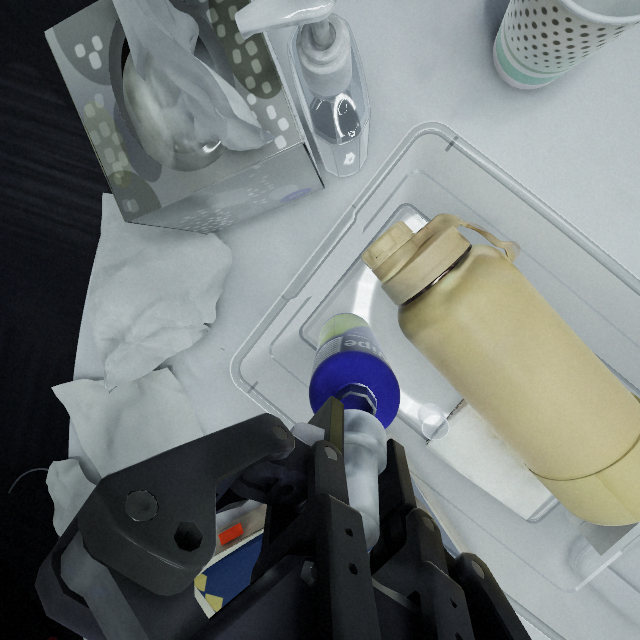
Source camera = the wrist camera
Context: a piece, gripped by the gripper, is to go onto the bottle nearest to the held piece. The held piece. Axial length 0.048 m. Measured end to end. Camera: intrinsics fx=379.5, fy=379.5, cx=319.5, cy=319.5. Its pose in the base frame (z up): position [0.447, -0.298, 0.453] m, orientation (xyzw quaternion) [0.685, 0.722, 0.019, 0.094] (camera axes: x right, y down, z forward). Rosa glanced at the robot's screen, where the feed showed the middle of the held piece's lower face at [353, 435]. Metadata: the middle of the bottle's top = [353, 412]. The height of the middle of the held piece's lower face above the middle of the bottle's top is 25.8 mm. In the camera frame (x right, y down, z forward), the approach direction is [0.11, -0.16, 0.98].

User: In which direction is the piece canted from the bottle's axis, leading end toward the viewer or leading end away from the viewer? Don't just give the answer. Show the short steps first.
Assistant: If it were straight, the piece would be seen about 26° from end-on
It's seen about 38° from end-on
Its rear end leans 38 - 26 = 12° away from the viewer, so its leading end points toward the viewer
Answer: toward

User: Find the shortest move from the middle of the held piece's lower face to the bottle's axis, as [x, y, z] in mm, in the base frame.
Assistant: [0.2, -0.5, 0.0]

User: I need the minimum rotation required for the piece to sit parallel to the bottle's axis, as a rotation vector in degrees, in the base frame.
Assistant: [-1, -12, 0]

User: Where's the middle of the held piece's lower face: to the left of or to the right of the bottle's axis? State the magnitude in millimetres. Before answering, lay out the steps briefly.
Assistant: Leading end at [353, 435], bottle at [353, 412]
Gap along the axis ≈ 25.8 mm
Pushed straight on, it lands at [355, 412]
Its miss has a component of 1.0 px to the right
Scale that way ≈ 2.0 px/mm
Offset = 1.0 / 2.0 = 0.5 mm
Answer: right, 0.5 mm

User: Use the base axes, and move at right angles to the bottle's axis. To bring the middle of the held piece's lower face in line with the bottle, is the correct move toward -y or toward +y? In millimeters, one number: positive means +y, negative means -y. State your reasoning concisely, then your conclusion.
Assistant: Move to the right ≈ -0.5 mm, along [-0.01, 1.00, 0.00]
Move away from the viewer ≈ 0.2 mm, along [1.00, 0.01, 0.00]
y: -0.5 × 1.0 + 0.2 × 0.01 = -0.5 mm
Answer: -0.5

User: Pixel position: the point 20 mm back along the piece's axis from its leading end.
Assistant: [350, 468]

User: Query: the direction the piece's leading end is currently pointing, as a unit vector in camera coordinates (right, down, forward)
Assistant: [0.14, -0.36, 0.92]

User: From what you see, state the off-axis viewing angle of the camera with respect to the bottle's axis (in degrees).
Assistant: 23°
